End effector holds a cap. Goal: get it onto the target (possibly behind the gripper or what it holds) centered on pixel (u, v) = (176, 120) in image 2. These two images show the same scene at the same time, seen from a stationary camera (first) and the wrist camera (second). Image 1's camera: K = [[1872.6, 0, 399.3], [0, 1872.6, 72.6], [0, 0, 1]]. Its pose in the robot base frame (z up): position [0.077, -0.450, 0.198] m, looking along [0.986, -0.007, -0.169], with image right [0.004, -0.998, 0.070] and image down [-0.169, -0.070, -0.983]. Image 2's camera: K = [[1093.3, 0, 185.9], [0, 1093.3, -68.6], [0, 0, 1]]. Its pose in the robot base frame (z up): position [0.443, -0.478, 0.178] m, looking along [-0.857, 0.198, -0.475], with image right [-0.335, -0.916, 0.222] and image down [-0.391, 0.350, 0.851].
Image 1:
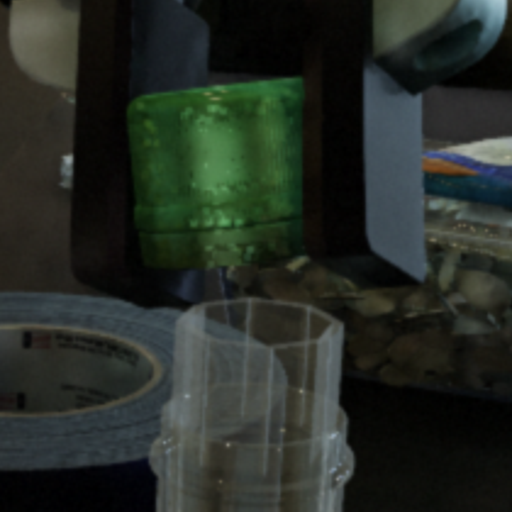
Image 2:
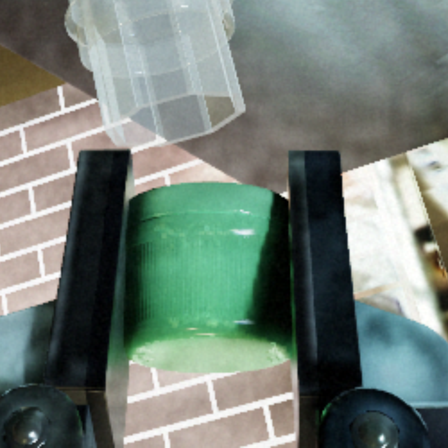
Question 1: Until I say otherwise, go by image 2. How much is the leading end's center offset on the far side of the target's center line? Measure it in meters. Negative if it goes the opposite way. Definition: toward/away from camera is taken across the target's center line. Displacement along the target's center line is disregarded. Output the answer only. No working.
0.0092

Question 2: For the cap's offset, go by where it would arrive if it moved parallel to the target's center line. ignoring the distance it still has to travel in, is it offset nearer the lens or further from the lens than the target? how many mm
further from the lens, 9.2 mm

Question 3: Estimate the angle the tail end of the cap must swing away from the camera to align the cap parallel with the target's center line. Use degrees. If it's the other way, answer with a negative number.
5
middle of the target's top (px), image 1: (260, 322)
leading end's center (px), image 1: (250, 252)
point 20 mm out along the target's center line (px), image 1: (269, 164)
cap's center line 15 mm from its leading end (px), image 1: (235, 126)
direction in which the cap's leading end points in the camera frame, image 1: [0.12, 0.99, 0.02]
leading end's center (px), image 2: (208, 211)
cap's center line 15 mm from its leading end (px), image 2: (209, 319)
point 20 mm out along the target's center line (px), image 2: (209, 261)
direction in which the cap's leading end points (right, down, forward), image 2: [0.00, -0.83, 0.55]
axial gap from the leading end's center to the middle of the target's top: 0.0113 m
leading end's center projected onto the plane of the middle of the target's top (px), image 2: (190, 137)
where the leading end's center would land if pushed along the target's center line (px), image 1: (244, 344)

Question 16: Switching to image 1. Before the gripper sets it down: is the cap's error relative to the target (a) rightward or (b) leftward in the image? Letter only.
b

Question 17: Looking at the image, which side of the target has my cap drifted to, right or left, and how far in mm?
Left, 1.7 mm
